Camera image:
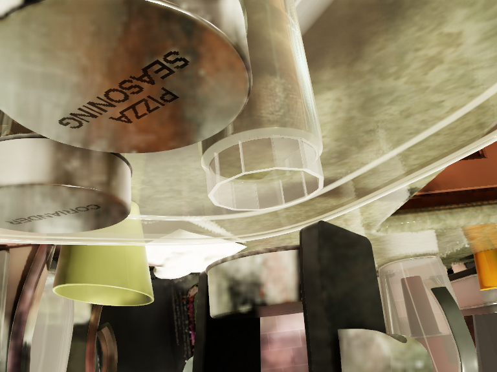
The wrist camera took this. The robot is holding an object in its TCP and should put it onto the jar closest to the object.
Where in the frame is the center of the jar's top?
[266, 191]
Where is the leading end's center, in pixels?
[278, 262]
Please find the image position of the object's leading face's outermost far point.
[279, 274]
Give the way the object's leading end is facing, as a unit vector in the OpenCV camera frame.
[-0.10, -0.92, 0.38]
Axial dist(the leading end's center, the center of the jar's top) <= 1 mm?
no
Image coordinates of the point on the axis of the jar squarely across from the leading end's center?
[276, 261]
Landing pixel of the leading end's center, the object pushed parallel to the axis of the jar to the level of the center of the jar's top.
[268, 193]
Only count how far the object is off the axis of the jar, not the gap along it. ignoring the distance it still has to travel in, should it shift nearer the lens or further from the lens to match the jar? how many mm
nearer the lens, 2 mm
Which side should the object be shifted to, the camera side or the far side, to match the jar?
The camera side, 2 mm.
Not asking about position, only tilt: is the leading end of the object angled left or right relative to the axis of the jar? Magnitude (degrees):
1° right
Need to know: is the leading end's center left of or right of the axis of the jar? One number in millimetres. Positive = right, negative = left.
1
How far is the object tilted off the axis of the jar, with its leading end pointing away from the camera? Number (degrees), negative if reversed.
1
